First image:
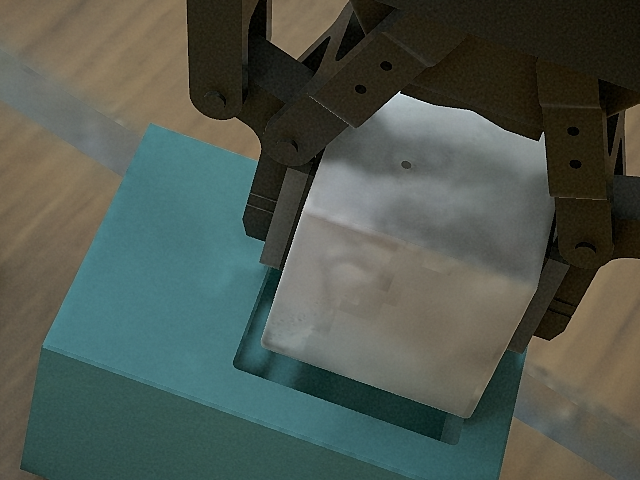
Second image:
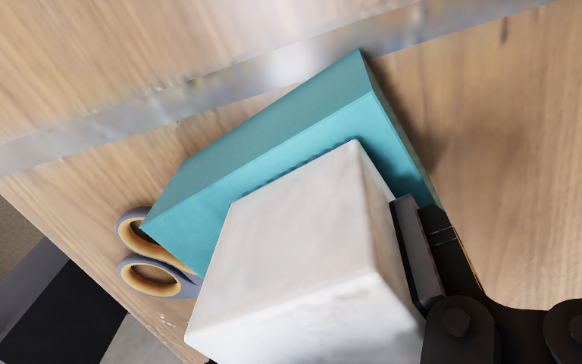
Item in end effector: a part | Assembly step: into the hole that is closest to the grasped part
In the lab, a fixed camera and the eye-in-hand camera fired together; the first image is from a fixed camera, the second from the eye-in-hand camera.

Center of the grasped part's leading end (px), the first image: [388, 303]
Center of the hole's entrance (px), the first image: [371, 319]
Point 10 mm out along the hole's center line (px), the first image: [381, 295]
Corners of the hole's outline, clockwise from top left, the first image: [292, 203], [498, 276], [457, 447], [230, 366]
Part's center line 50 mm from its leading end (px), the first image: [441, 173]
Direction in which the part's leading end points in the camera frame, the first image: [-0.21, 0.62, 0.75]
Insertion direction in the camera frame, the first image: [-0.23, 0.64, 0.74]
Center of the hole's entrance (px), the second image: [326, 224]
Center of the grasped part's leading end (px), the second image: [327, 220]
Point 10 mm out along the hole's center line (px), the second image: [326, 243]
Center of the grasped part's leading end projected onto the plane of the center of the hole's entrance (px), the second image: [327, 215]
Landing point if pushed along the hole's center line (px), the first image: [385, 311]

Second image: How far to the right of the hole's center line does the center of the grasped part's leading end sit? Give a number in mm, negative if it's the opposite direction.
+0.2

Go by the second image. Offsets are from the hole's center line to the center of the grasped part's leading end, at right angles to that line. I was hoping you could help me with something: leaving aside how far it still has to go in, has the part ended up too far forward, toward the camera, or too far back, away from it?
forward

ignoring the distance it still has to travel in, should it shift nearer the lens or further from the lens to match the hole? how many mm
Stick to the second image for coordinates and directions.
further from the lens, 5.1 mm

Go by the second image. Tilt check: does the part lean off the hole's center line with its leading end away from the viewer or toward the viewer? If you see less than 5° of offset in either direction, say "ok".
ok

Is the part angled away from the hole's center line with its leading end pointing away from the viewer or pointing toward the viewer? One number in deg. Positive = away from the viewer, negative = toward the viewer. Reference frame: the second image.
-1

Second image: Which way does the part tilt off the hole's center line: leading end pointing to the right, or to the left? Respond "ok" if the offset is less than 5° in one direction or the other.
ok

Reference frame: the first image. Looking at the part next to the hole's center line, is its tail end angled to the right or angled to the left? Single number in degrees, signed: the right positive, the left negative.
0
